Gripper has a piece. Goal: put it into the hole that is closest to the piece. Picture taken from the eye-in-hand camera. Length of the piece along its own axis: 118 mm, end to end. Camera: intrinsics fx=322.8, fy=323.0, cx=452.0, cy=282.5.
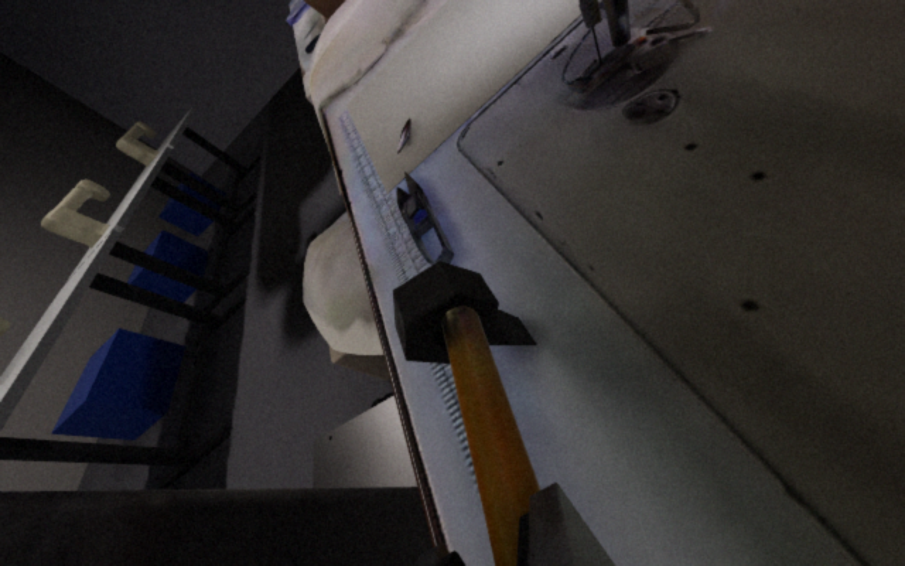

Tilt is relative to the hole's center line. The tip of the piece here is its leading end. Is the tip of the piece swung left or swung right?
It's swung right.
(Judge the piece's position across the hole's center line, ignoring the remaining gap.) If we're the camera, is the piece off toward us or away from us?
toward us
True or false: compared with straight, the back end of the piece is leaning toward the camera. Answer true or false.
true
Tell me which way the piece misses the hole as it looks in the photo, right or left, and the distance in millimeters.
Right, 4 millimeters
